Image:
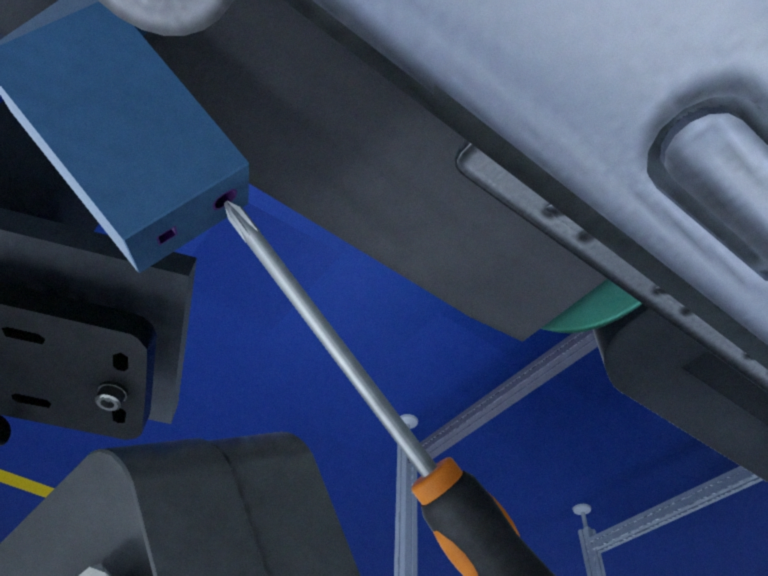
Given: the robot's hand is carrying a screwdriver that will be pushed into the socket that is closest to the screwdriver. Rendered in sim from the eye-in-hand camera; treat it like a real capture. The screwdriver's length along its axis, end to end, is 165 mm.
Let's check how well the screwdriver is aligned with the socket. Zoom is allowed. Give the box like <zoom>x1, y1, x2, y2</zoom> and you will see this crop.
<zoom>190, 170, 330, 310</zoom>
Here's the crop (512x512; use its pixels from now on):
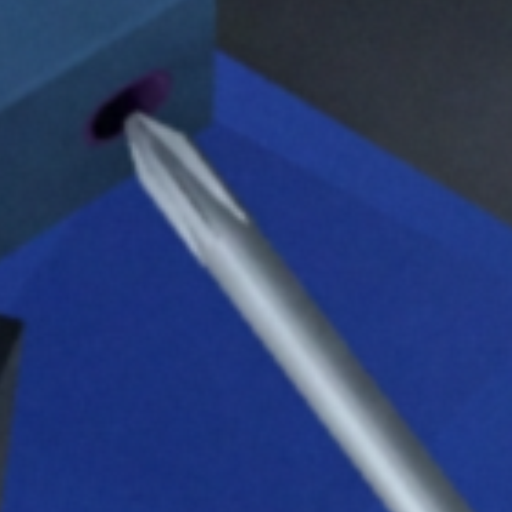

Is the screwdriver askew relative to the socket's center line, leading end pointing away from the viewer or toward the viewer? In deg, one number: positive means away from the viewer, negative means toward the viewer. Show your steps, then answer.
If it were straight, the screwdriver would be seen about 69° from end-on
It's seen about 66° from end-on
Its back end leans 69 - 66 = 3° toward the viewer, so its leading end points away from the viewer
Final answer: 3

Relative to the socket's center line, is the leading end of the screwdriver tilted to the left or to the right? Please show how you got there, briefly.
Leading end at (134, 117)
20 mm back along its center line: (310, 350)
If it were straight, that would be at (322, 344)
The difference has a component of 13.2 px to the left
At about 15.42 px/mm, that's 13.2 / 15.42 = 0.9 mm
Its back end leans asin(0.9 / 20) = 3° that way, so its leading end points to the right
Final answer: right

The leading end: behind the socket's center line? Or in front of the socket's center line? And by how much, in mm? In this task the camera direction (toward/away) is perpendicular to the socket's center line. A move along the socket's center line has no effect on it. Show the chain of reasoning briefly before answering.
Leading end at (134, 117), socket at (128, 108)
Gap along the axis ≈ 1.0 mm
Pushed straight in, it lands at (125, 105)
Its miss has a component of 3.9 px toward the viewer
Scale that way ≈ 5.77 px/mm
Offset = 3.9 / 5.77 = 0.7 mm
Final answer: in front, 0.7 mm
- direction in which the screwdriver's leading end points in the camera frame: [-0.61, -0.78, 0.15]
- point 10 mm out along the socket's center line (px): (220, 220)
